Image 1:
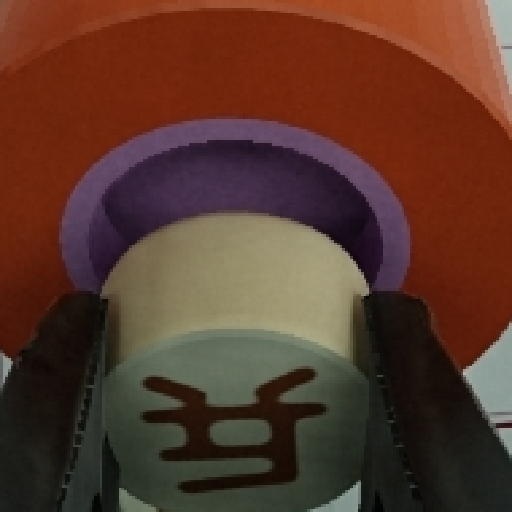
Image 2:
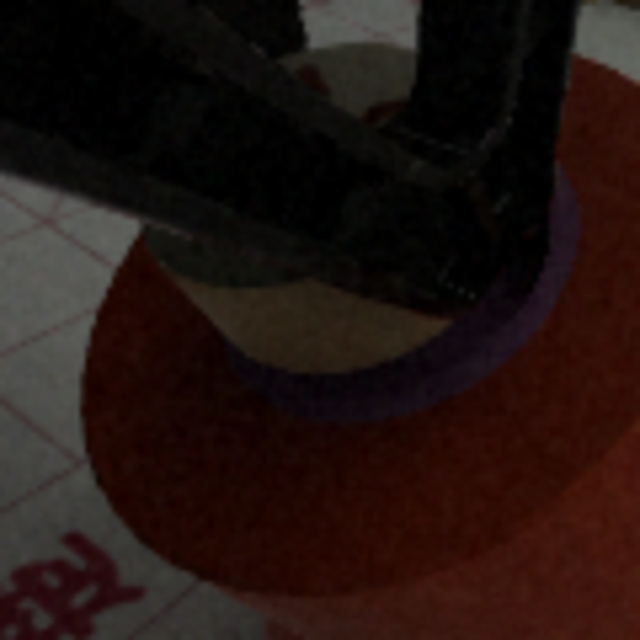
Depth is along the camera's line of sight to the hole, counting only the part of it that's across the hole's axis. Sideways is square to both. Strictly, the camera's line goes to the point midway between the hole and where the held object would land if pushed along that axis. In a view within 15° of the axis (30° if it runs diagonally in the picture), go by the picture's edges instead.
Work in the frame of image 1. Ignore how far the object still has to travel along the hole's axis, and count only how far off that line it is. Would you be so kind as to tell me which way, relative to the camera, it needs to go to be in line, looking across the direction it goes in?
Toward the camera
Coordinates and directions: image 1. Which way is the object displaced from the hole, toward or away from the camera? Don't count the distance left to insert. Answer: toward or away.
away
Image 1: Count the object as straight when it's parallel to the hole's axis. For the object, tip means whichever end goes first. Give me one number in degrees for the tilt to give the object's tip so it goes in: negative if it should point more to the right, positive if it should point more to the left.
-2°
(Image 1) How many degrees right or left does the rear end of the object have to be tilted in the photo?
2° left.
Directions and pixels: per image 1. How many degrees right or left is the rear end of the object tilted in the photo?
2° right.
